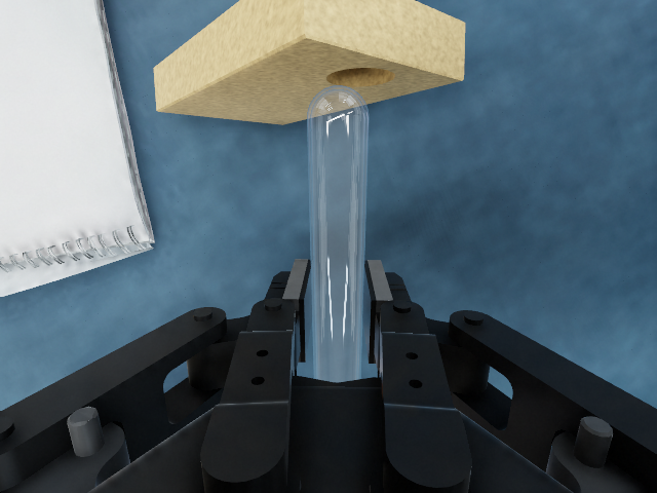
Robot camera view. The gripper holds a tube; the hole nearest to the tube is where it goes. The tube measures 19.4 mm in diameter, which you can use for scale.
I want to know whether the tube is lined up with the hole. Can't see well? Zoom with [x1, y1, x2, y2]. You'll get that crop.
[130, 0, 480, 350]
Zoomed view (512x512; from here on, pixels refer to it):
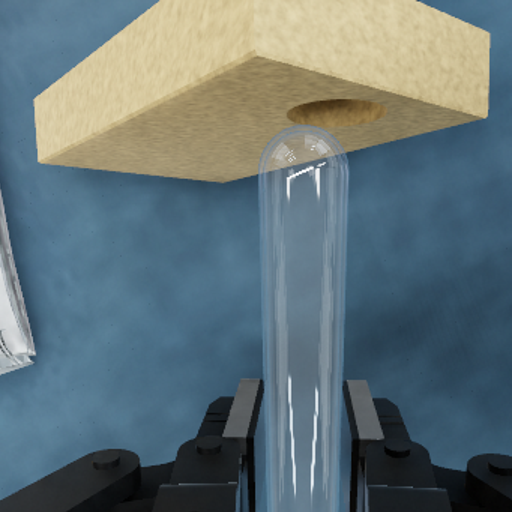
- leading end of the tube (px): (303, 124)
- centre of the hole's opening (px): (336, 114)
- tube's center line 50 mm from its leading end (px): (303, 347)
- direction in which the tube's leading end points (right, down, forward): [-0.01, -0.92, -0.40]
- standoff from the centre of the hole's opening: 3 mm
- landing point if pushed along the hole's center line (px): (303, 109)
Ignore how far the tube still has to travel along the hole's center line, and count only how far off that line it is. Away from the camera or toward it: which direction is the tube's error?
Toward the camera.
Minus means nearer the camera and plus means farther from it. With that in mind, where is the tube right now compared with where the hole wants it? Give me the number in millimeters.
-4 mm
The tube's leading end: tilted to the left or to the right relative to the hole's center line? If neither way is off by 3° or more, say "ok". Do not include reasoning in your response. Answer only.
ok
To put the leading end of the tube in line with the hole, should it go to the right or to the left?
right
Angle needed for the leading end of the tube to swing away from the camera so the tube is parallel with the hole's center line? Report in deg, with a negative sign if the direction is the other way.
16
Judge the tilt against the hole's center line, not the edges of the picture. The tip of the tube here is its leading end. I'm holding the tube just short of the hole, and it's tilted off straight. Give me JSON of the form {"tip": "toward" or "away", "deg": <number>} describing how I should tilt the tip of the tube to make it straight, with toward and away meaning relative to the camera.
{"tip": "away", "deg": 16}
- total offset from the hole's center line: 8 mm
